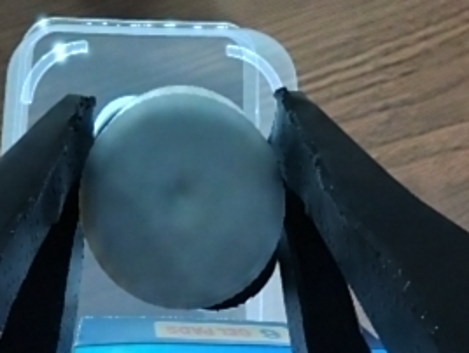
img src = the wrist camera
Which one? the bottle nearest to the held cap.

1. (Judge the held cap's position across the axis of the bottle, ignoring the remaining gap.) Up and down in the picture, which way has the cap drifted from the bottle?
Up

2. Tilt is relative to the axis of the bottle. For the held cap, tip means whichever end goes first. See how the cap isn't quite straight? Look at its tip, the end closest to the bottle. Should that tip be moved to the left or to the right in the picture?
Left

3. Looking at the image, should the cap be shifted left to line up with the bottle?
No

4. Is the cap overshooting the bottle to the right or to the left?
left
